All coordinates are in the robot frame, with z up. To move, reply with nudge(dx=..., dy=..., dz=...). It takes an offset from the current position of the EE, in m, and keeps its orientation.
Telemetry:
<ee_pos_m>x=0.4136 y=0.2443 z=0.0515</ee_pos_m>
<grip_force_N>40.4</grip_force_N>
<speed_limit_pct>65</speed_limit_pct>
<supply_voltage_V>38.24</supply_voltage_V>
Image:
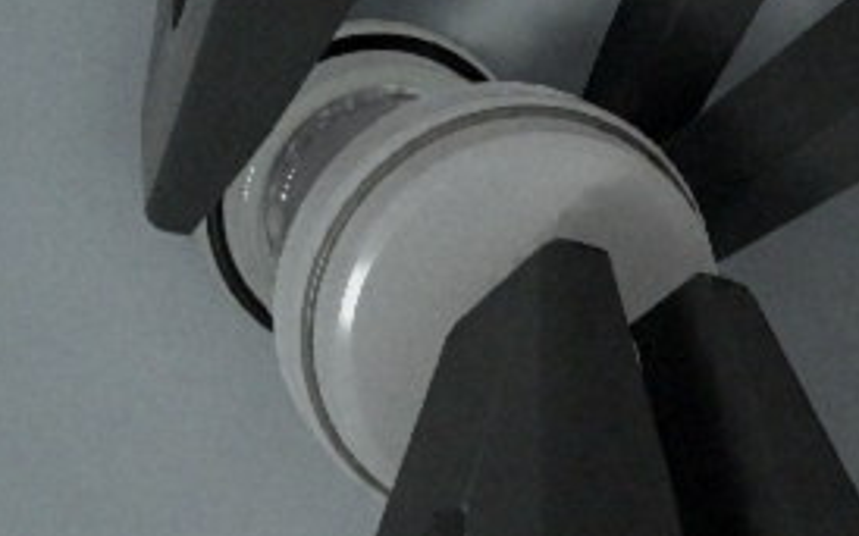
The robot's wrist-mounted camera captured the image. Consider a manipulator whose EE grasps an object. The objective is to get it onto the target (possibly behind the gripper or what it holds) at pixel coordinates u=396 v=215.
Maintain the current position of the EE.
nudge(dx=0.0000, dy=0.0000, dz=0.0000)
